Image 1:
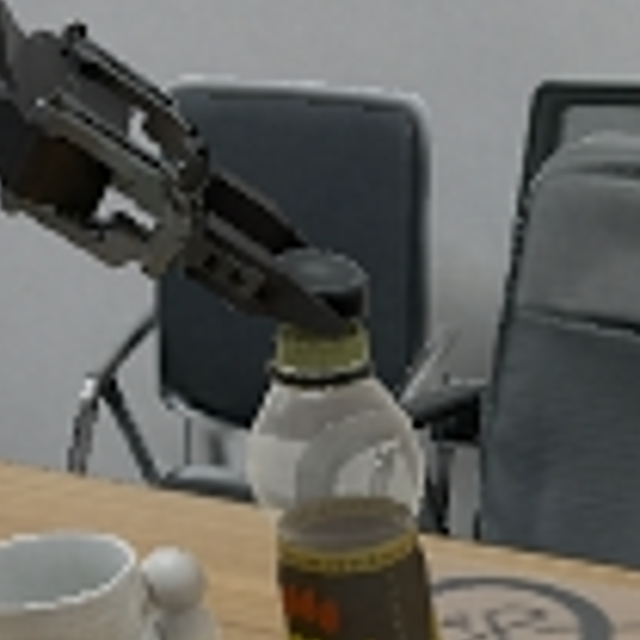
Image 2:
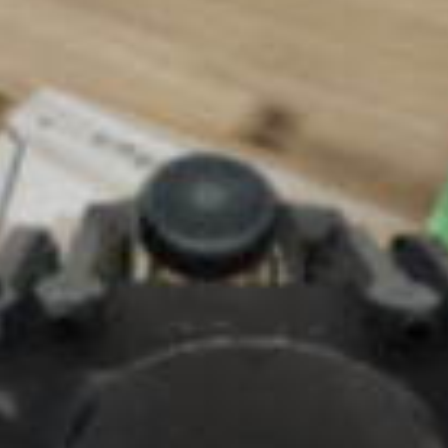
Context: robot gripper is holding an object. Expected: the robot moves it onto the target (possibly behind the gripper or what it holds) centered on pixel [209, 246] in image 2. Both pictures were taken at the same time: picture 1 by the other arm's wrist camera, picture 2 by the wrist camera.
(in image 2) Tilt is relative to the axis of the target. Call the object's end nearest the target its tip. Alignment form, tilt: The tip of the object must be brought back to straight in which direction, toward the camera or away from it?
The tip must be brought back 6° away from the camera.

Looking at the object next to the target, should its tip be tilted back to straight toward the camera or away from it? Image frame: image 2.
Its tip should be tilted back away from the camera.

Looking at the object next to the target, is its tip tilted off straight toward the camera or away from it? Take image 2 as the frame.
Its tip is tilted off toward the camera.

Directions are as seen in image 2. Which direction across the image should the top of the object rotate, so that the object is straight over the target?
Left

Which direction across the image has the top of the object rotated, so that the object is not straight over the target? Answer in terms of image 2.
Right

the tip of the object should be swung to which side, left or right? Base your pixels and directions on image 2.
right
